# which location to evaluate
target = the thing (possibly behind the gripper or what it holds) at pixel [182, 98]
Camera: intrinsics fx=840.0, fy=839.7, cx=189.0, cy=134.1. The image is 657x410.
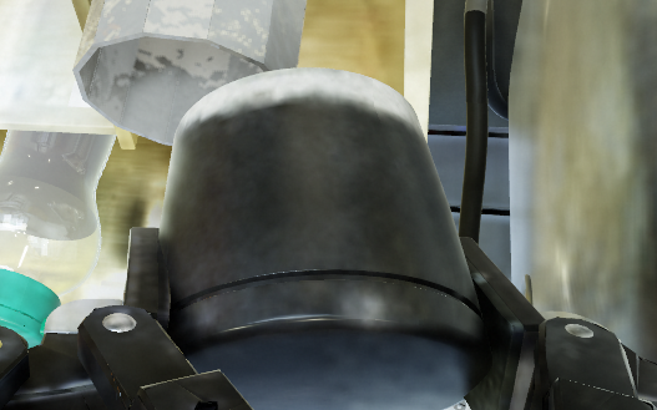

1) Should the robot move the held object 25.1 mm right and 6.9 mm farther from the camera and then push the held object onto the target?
No. That move goes the wrong way. Tilt the held object's tail end 9° left and 6° farther from the camera, pivoting on its leading end. Shift the held object 25.1 mm left and 6.9 mm farther from the camera. Then slide it straight on.
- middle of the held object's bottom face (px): [295, 140]
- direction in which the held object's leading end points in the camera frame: [0.01, -0.83, 0.56]
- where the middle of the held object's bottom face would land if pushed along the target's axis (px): [300, 101]
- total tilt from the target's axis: 11°
